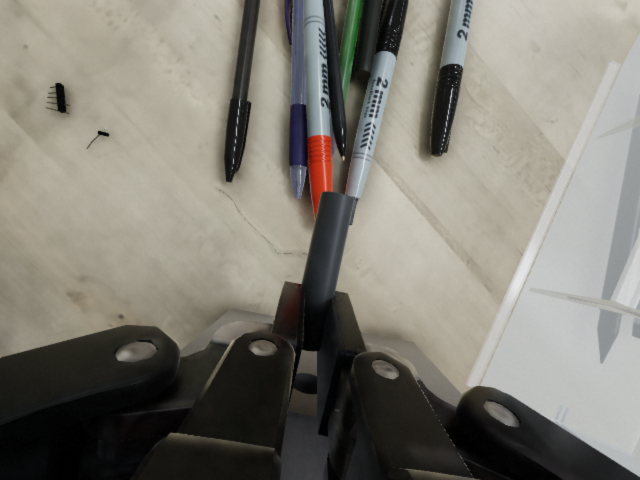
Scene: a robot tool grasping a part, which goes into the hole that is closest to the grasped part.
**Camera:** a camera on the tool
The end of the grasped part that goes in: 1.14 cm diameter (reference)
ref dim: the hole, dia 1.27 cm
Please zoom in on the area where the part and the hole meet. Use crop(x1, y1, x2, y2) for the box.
crop(140, 210, 400, 470)
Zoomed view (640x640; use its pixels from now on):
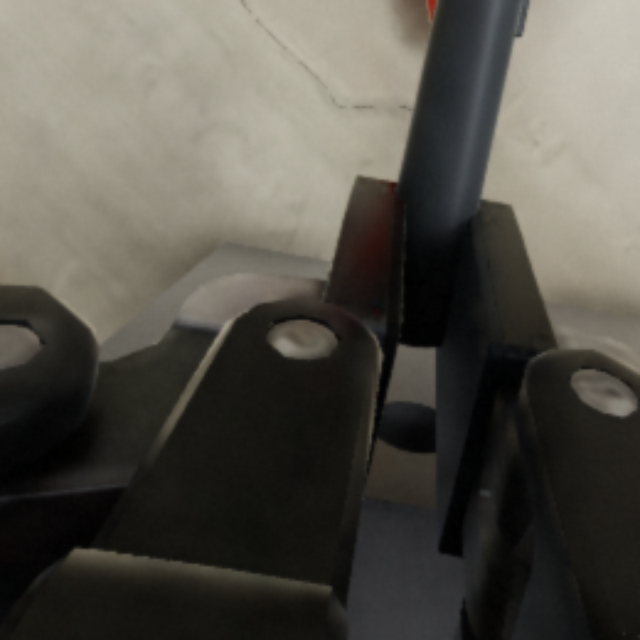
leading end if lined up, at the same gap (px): [432, 319]
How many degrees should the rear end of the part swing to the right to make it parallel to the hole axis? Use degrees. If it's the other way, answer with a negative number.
-1
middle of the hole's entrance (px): [412, 425]
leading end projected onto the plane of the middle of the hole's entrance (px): [388, 441]
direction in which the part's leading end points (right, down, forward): [-0.21, 0.98, 0.00]
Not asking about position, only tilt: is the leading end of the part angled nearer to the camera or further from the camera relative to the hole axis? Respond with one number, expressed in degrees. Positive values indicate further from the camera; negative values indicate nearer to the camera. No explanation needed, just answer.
-1
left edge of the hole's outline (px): [368, 416]
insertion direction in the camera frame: [-0.19, 0.98, 0.01]
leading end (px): [409, 329]
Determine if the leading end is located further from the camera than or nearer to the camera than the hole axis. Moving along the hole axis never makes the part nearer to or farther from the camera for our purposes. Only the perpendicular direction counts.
nearer
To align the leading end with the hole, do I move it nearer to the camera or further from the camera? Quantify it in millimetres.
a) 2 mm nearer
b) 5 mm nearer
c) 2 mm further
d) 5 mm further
d
